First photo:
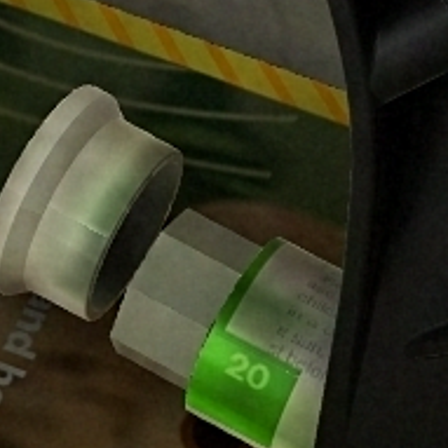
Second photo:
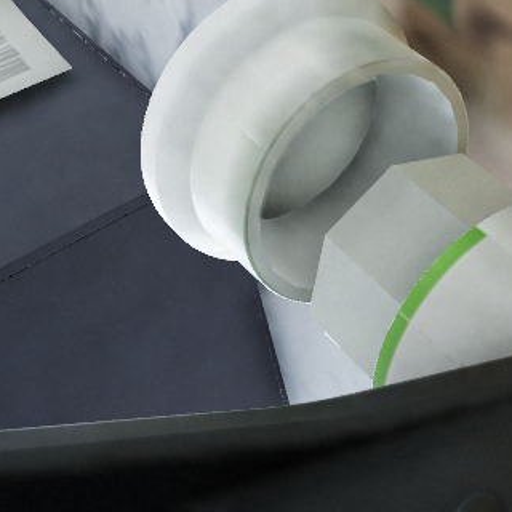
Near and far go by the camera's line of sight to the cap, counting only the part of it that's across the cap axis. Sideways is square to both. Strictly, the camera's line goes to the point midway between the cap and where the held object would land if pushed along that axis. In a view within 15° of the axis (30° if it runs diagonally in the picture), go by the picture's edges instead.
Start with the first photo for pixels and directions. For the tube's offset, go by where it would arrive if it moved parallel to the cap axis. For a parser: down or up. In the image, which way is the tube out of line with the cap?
down
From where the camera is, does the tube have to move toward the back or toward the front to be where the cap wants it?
back
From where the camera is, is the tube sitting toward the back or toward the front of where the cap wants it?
front
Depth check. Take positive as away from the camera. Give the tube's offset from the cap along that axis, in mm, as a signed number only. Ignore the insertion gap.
-3
